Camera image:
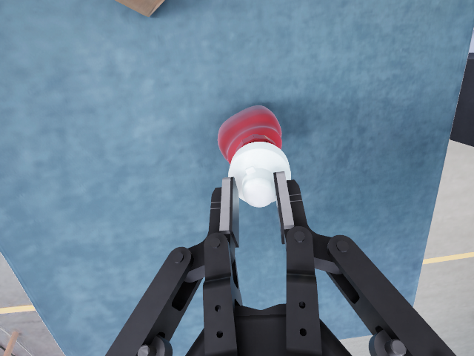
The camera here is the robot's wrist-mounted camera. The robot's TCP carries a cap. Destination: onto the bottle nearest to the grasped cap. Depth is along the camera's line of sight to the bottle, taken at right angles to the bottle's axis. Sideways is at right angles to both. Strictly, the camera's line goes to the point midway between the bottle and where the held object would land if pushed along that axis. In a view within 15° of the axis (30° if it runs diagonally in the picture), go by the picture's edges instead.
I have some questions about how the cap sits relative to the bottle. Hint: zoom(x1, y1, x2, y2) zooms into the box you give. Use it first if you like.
zoom(200, 130, 310, 240)
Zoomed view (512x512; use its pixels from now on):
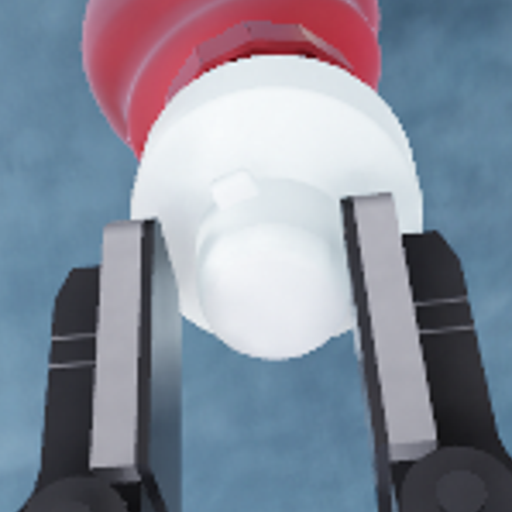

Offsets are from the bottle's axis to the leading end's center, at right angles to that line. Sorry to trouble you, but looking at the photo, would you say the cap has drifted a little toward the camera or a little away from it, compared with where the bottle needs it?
toward

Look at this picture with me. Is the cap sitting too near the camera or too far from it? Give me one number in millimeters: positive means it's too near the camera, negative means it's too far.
+1 mm

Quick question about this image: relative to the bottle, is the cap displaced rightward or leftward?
It's displaced leftward.

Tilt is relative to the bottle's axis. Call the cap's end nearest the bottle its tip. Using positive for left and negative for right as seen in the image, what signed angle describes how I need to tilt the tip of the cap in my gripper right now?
9°

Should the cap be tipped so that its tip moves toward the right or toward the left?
Its tip should move toward the left.
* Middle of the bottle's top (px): (271, 142)
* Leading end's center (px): (275, 183)
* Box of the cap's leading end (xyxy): [141, 53, 413, 299]
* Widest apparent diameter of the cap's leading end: 272 px
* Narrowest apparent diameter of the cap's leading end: 244 px
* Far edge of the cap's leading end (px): (318, 293)
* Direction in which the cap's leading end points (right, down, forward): [0.09, -0.46, 0.88]
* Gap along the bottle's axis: 0.020 m
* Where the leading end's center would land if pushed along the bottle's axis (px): (260, 141)
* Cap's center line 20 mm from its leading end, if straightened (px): (294, 235)
